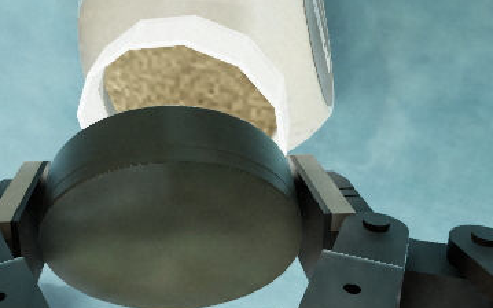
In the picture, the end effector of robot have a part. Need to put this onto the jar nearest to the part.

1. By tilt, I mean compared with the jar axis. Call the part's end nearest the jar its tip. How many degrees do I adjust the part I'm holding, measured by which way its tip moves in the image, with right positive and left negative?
16°
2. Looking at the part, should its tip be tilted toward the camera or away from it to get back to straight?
away
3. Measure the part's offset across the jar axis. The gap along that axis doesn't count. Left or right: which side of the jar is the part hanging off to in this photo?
right
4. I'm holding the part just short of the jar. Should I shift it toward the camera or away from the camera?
I should shift it toward the camera.
